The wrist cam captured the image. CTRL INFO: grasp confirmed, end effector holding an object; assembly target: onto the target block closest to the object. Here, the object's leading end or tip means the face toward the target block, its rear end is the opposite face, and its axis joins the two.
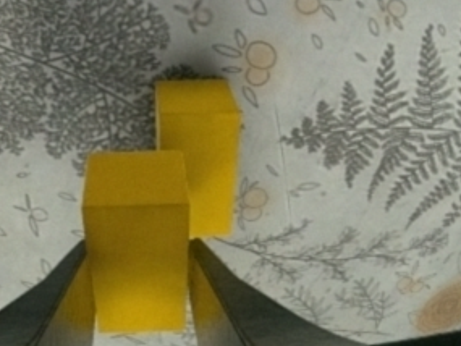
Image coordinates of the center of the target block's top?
(198, 180)

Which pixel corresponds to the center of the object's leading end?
(137, 219)

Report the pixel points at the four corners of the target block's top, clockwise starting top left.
(158, 112), (242, 110), (231, 237), (159, 240)

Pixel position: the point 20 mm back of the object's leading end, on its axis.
(138, 266)

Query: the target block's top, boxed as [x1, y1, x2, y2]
[158, 110, 242, 240]

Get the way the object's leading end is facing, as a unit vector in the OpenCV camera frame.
[-0.05, -0.53, 0.84]

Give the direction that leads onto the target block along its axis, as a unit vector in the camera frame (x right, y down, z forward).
[-0.05, -0.52, 0.86]

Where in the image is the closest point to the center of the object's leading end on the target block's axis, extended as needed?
(203, 205)

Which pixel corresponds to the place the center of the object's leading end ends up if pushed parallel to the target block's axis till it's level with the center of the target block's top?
(137, 194)

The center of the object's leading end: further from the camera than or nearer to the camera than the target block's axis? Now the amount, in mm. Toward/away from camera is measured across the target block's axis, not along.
Further, 2.7 mm

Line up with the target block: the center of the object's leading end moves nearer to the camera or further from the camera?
Nearer

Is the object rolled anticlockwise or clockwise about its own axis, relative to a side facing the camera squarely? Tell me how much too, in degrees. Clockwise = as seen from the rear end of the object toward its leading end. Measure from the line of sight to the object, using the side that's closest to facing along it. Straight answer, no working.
Anticlockwise, 1°

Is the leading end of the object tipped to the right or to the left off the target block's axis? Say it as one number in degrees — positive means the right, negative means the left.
0
